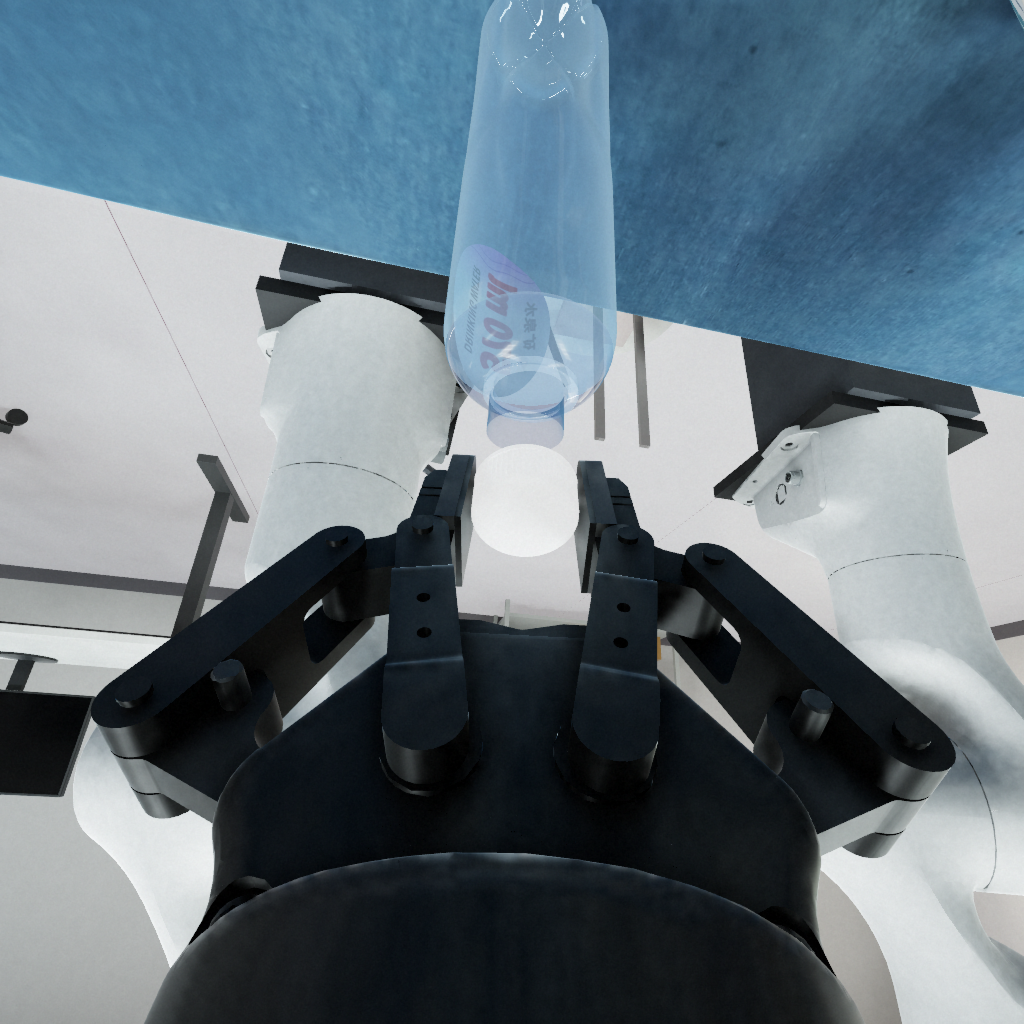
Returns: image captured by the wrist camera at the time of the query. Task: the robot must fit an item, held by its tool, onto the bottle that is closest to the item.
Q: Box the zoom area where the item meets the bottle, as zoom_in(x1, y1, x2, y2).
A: zoom_in(410, 320, 660, 570)
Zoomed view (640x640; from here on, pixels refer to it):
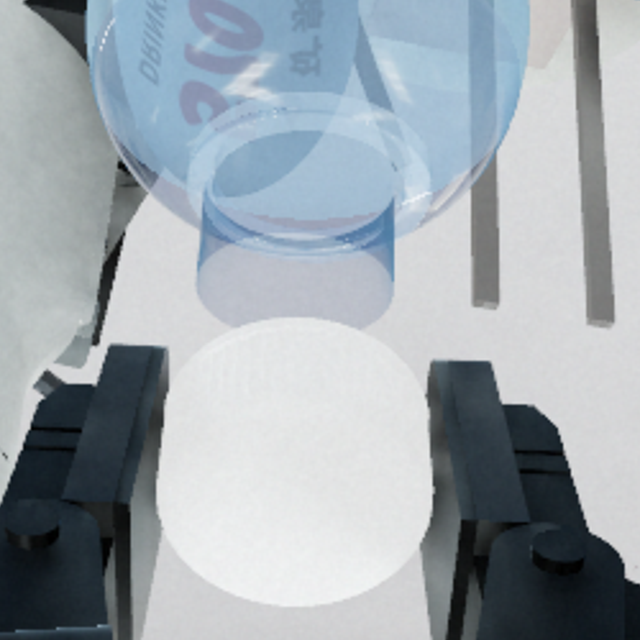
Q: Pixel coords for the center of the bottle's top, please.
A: (308, 194)
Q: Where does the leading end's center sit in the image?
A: (295, 430)
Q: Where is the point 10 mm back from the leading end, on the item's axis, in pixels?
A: (294, 482)
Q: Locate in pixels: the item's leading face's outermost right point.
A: (429, 435)
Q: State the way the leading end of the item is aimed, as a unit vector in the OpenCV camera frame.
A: [0.03, -0.63, 0.78]
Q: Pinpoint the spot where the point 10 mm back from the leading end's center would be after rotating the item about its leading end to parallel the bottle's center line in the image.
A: (292, 506)
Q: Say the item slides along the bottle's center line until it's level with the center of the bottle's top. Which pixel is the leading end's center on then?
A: (306, 197)
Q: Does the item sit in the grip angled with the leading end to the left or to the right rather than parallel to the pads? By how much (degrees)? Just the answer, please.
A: 1° left
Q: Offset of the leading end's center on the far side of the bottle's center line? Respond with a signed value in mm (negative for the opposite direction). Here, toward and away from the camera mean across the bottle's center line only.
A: 0
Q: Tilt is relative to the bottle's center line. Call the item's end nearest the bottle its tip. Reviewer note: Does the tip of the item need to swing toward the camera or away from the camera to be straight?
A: The tip needs to swing 26° toward the camera.
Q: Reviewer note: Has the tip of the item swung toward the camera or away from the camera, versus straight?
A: The tip has swung 26° away from the camera.
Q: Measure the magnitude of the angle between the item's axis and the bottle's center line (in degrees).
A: 26
